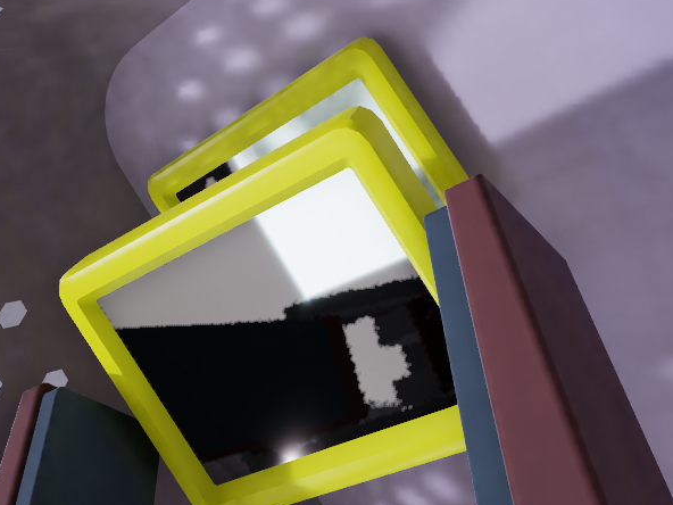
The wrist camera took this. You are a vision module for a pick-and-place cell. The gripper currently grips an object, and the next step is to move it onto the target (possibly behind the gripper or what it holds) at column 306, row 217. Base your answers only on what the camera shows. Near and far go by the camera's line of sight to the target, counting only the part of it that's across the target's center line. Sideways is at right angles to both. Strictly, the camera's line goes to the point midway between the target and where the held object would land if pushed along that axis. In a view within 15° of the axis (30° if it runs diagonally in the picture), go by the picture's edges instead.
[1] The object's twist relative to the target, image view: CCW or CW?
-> CW
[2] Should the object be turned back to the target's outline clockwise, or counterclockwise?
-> counterclockwise
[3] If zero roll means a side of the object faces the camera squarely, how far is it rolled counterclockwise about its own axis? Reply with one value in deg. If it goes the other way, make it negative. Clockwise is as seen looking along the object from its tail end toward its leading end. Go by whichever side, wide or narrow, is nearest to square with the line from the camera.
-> -29.4
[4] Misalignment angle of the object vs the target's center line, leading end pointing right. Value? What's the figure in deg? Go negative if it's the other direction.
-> -0.4
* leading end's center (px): (290, 317)
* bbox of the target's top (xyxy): [137, 38, 506, 368]
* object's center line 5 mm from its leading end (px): (277, 339)
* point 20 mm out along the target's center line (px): (263, 275)
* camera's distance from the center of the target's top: 12.6 cm
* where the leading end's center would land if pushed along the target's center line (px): (345, 225)
